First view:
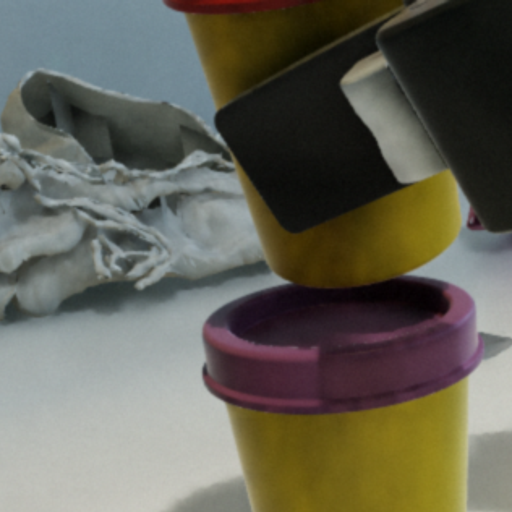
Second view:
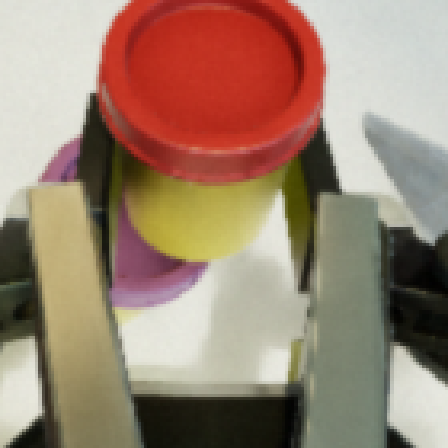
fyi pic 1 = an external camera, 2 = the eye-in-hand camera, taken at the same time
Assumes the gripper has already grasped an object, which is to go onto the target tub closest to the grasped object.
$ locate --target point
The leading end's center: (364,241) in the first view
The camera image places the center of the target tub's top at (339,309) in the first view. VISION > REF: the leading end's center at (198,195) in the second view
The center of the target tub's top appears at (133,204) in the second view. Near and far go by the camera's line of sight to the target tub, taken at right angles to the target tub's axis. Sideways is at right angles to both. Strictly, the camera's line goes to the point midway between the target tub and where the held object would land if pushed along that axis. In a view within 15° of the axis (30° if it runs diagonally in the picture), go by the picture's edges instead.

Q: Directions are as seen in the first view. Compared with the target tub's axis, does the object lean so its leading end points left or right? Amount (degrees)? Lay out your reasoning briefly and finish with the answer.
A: Leading end at (364,241)
30 mm back along its center line: (327,80)
If it were straight, that would be at (347,70)
The difference has a component of 21.5 px left
At about 5.96 px/mm, that's 21.5 / 5.96 = 3.6 mm
Its top leans asin(3.6 / 30) = 7° that way, so its leading end points right
Answer: 7° right
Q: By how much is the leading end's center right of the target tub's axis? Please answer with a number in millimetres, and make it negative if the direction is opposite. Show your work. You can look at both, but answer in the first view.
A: Leading end at (364,241), target tub at (339,309)
Gap along the axis ≈ 8.3 mm
Pushed straight on, it lands at (369,285)
Its miss has a component of 31.9 px right
Scale that way ≈ 5.63 px/mm
Offset = 31.9 / 5.63 = 5.7 mm
Answer: 5.7
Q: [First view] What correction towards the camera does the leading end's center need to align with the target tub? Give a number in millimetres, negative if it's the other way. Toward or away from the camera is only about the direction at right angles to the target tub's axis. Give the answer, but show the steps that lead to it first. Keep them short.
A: The first view: leading end at (364,241), target tub at (339,309)
The second view: leading end at (198,195), target tub at (133,204)
Let g be the gap along the axis, d the offset away from the first view's camera, and s the offset to the right in the first view
s ≈ 5.7 mm
In the first view it looks 11.8 mm out along the axis: 0.96 g + 0.29 d = 11.8
In the second view it looks 12.9 mm across the axis (right is positive): 0.65 d + 0.76 s = 12.9
Solving: g = 8.3 mm, d = 13.2 mm
Answer: 13.2
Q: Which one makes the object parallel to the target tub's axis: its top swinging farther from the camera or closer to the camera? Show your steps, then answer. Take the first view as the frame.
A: If it were straight, the object would be seen about 77° from end-on
It's seen about 65° from end-on
Its top leans 77 - 65 = 12° closer to the camera, so its leading end points farther from the camera
Answer: Farther
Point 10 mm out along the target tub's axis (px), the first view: (333,252)
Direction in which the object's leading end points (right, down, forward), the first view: [0.14, 0.82, 0.56]
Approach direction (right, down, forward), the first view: [0.06, 0.93, 0.37]
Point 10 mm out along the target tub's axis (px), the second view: (142,188)
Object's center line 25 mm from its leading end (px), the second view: (204,143)
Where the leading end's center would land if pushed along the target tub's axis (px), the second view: (189,209)
